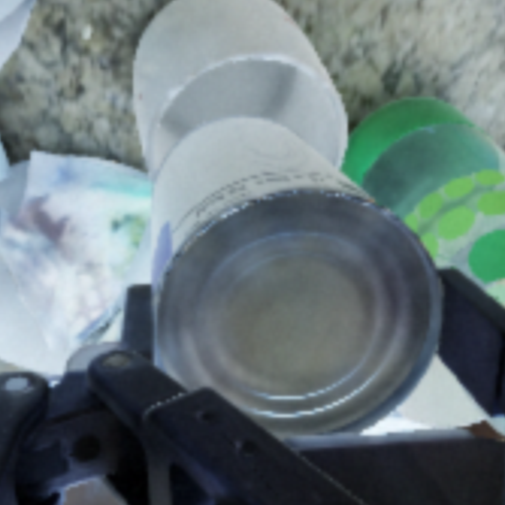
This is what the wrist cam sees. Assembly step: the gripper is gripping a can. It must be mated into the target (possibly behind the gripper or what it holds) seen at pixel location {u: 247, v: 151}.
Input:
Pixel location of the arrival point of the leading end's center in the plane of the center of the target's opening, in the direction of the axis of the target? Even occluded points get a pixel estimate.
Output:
[232, 183]
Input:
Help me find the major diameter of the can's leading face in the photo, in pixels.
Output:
177 px
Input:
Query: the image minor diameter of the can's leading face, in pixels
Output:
166 px
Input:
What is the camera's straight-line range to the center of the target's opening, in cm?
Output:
26.7 cm
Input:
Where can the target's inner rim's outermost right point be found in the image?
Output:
[339, 118]
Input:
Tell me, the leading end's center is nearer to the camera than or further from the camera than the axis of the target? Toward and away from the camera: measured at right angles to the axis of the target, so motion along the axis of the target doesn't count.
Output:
Further
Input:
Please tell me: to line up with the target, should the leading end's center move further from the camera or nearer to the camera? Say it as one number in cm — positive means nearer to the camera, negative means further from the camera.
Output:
1.3
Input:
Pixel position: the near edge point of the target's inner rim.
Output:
[219, 64]
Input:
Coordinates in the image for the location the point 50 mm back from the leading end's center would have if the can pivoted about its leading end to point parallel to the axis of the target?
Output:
[261, 277]
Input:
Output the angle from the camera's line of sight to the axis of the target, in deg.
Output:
29°
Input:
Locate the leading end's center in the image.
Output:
[238, 203]
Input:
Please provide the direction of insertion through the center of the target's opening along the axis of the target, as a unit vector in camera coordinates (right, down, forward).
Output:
[-0.07, -0.58, 0.81]
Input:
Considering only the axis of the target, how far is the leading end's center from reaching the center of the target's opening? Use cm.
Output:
Can't tell exactly at this size: probably 0.4 to 3.1 cm. A closer look would settle it.
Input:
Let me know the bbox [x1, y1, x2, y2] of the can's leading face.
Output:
[151, 114, 326, 283]
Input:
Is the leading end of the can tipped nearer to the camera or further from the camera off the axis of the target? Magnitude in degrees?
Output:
Further, 15°
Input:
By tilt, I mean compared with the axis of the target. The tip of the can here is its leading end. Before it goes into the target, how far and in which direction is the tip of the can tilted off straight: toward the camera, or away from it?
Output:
15° away from the camera
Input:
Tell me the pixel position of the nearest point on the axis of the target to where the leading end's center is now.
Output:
[254, 170]
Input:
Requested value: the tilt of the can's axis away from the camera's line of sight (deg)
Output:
19°
